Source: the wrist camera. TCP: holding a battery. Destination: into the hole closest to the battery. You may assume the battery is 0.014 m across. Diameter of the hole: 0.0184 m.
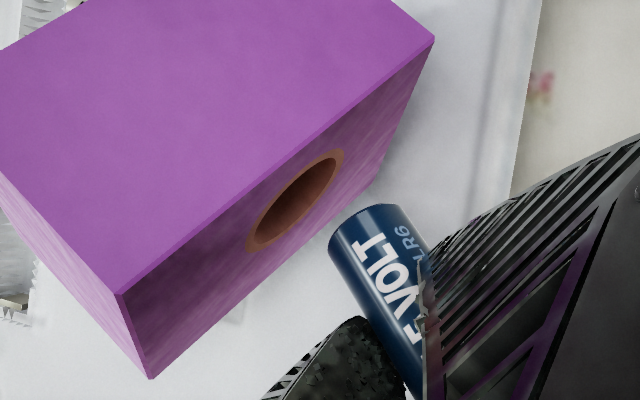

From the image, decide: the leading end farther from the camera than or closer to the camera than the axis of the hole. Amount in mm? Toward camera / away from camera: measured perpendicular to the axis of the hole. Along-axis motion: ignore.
Farther, 3.2 mm
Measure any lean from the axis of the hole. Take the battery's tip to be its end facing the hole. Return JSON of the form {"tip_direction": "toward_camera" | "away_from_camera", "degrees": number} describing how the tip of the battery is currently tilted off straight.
{"tip_direction": "away_from_camera", "degrees": 18}
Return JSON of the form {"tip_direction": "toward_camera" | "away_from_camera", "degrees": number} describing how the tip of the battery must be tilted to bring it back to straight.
{"tip_direction": "toward_camera", "degrees": 18}
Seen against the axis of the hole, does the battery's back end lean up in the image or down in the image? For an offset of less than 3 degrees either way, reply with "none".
Down
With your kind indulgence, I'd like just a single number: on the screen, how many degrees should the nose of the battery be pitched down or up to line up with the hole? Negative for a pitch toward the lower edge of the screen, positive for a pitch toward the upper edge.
-13°
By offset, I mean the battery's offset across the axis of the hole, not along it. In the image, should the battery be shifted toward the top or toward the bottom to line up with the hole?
Toward the bottom
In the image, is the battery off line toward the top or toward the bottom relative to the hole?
Toward the top
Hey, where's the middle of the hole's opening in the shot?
(295, 201)
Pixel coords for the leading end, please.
(363, 229)
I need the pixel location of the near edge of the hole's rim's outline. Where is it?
(283, 191)
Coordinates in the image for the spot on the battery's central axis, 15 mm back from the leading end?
(412, 304)
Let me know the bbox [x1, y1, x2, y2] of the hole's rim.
[253, 158, 335, 244]
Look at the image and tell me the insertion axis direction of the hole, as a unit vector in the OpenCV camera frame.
[-0.71, -0.66, 0.23]
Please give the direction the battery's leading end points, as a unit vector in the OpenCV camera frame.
[-0.45, -0.73, 0.51]
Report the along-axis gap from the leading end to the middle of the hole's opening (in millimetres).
10.6 mm
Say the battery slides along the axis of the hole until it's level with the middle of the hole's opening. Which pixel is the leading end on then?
(317, 186)
